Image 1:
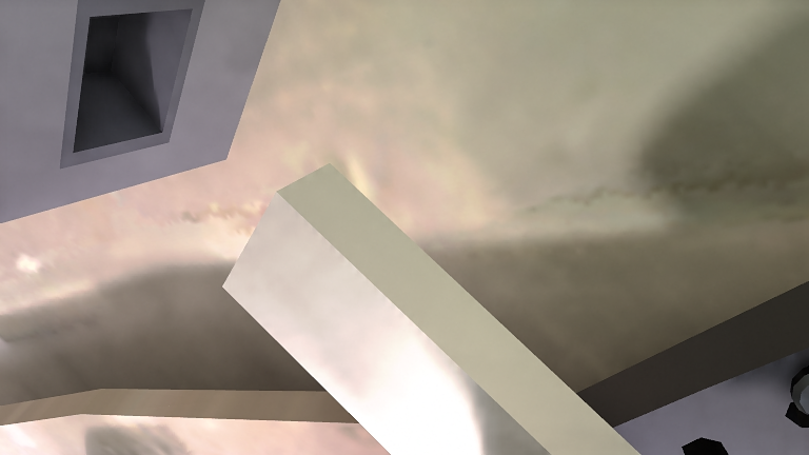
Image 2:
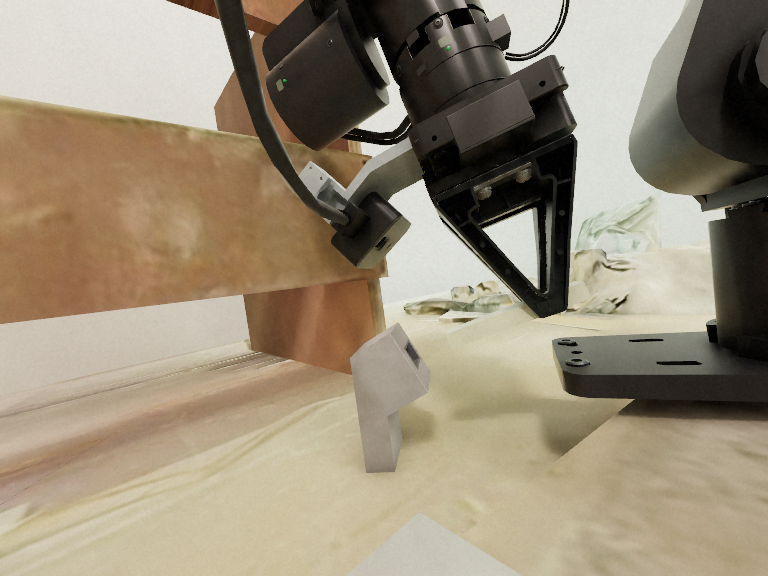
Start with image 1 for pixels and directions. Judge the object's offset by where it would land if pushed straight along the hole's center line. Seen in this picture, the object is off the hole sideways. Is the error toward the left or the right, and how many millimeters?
Toward the right, 2 mm

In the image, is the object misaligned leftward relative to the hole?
No

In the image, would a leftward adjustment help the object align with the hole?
Yes

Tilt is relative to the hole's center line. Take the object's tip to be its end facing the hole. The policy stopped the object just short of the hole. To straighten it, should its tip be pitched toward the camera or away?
Its tip should be pitched away from the camera.

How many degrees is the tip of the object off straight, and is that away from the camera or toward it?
9°, toward the camera

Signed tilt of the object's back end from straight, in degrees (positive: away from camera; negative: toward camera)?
+9°

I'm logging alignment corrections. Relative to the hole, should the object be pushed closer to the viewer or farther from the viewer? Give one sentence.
It should be pushed closer to the viewer.

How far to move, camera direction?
3 mm toward the camera.

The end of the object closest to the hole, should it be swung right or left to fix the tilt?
It should be swung right.
